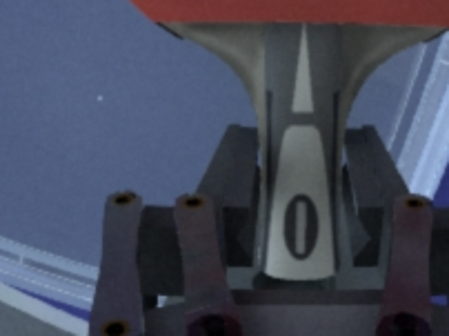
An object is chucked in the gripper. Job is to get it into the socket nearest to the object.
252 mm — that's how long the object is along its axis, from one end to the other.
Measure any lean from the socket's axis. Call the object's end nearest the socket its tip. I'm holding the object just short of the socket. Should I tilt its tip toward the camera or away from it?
Toward the camera.

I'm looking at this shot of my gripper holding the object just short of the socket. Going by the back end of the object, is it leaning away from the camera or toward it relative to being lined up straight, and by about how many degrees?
Toward the camera, 4°

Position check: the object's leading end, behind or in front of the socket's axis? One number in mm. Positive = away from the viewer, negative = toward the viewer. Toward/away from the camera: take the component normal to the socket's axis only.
-1.6

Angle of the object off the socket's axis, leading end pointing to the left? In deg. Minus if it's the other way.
0

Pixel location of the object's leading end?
[300, 262]

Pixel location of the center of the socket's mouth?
[294, 282]

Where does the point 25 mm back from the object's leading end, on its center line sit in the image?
[300, 212]

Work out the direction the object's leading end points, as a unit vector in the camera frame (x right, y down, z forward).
[-0.04, 0.92, 0.40]

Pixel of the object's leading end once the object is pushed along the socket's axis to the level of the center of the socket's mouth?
[300, 284]

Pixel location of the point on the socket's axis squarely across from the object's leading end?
[293, 260]
